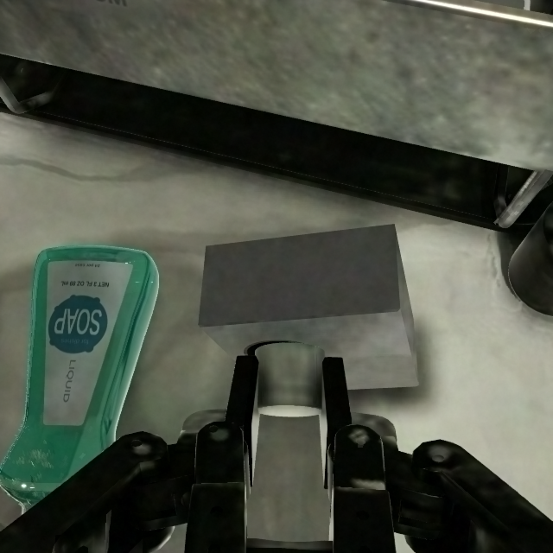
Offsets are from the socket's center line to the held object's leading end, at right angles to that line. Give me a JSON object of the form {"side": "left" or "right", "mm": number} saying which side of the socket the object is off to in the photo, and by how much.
{"side": "right", "mm": 3}

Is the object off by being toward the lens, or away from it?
Toward the lens, 16 mm.

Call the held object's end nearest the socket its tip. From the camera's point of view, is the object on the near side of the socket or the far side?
The near side.

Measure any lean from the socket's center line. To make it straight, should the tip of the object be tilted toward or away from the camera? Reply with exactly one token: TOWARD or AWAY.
AWAY
